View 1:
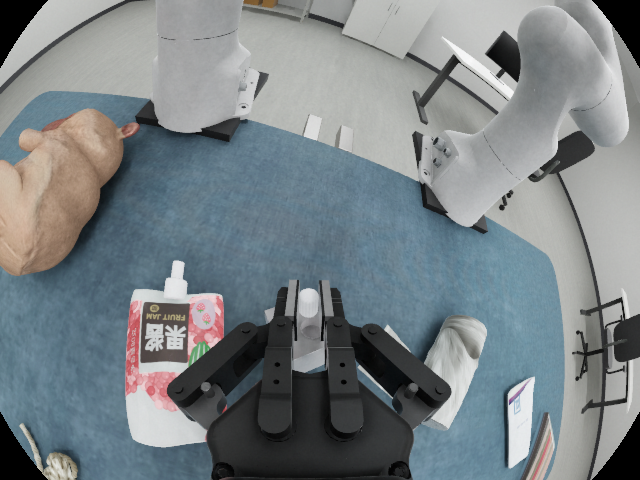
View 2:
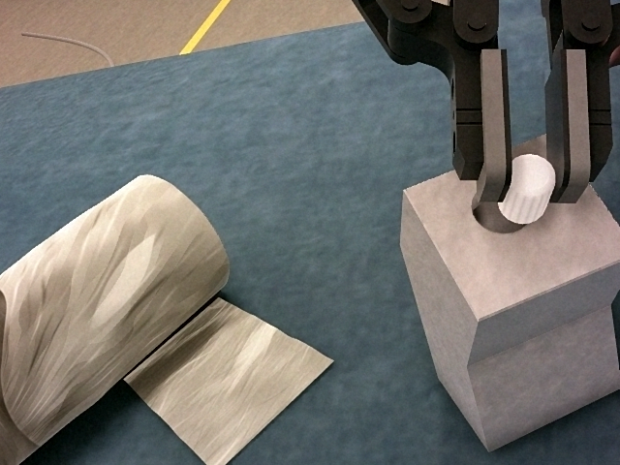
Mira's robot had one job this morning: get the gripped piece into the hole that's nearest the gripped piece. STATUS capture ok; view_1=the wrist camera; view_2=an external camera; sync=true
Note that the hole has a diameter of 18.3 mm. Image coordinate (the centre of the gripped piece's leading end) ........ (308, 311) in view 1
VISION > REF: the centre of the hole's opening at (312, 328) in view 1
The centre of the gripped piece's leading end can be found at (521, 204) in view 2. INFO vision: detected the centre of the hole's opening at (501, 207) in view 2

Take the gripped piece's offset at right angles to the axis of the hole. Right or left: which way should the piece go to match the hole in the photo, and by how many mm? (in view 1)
Right, 4 mm

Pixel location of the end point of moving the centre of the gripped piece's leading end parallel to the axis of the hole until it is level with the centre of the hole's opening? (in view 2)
(514, 227)

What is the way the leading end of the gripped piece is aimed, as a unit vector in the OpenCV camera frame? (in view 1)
[-0.05, 0.82, 0.57]

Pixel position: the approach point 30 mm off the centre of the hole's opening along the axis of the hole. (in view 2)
(515, 150)

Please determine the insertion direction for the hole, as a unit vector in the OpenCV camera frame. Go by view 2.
[0.06, 0.50, 0.87]

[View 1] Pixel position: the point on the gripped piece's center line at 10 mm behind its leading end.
(308, 302)

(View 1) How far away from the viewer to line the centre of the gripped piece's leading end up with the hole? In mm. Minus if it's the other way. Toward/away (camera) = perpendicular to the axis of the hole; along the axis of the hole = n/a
-7

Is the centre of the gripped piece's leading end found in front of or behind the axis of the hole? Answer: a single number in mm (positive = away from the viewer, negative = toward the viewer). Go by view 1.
+7

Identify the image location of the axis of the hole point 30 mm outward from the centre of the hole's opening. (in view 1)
(313, 305)

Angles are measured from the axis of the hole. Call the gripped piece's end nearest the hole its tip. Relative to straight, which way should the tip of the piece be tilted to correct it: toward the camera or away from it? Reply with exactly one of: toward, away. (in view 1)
away

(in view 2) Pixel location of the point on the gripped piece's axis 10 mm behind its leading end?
(526, 188)

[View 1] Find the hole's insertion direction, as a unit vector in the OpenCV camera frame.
[-0.05, 0.77, 0.64]

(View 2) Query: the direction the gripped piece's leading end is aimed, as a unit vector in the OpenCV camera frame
[0.06, 0.42, 0.90]

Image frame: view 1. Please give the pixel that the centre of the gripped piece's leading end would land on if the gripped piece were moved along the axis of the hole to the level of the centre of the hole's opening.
(308, 320)

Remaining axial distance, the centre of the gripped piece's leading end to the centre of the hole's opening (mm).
13 mm
